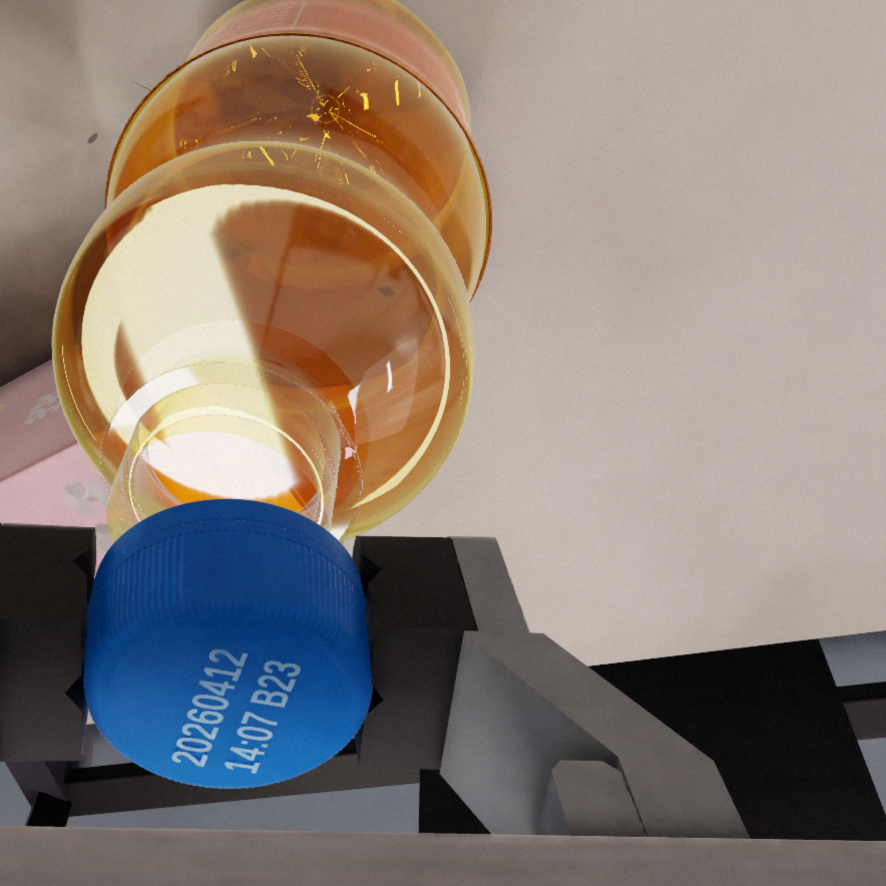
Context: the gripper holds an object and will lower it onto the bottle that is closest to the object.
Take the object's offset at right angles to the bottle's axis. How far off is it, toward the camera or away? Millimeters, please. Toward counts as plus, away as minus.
+1 mm
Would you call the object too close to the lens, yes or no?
Yes
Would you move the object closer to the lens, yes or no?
No
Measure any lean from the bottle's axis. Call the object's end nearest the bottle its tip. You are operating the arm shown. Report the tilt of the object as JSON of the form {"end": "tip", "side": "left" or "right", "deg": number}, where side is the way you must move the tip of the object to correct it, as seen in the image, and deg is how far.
{"end": "tip", "side": "right", "deg": 9}
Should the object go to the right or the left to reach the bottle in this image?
The left
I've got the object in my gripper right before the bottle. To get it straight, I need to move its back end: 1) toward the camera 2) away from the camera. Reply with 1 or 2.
1
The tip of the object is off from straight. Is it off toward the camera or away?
toward
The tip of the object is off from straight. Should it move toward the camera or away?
away
